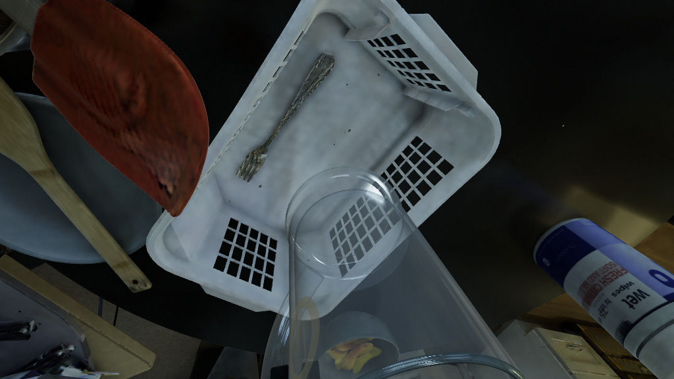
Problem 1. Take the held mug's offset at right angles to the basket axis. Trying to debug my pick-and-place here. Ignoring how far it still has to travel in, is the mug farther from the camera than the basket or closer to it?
Farther
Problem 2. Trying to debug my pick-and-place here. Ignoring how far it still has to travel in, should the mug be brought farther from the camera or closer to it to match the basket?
Closer
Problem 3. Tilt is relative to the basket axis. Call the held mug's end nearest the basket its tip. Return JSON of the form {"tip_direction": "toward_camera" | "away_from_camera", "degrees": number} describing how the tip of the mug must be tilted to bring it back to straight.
{"tip_direction": "toward_camera", "degrees": 4.3}
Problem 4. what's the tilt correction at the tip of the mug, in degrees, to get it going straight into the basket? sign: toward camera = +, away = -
+4.3°
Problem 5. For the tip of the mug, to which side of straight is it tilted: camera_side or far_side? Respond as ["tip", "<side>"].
["tip", "far_side"]
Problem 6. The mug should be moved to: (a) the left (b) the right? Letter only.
a
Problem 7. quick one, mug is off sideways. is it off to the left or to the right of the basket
to the right
